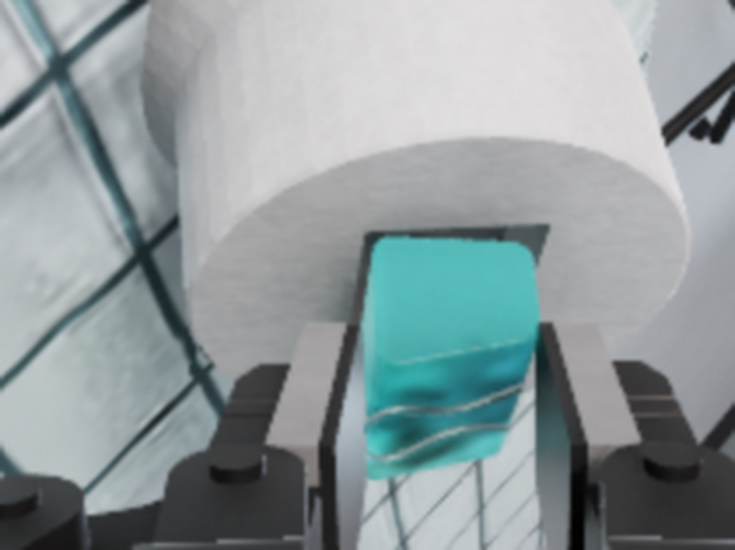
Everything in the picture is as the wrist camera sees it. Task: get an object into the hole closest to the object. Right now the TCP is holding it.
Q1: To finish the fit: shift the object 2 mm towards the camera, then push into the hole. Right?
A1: Not yet. That move goes the wrong way. Tilt the object's back end 5 degrees right and 4 degrees away from the camera, pivoting on its leading end. Move the object 2 mm away from the camera. Then slide it straight in.
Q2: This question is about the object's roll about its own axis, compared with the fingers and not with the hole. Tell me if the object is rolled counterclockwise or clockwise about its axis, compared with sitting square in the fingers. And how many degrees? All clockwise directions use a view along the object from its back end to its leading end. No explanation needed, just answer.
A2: 8 degrees clockwise
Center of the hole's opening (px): x=441, y=298
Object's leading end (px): x=437, y=303
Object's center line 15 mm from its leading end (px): x=444, y=400
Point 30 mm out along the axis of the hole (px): x=478, y=504
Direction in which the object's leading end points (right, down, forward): [-0.04, -0.80, 0.60]
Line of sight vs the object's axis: 54 degrees
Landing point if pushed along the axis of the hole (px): x=435, y=292
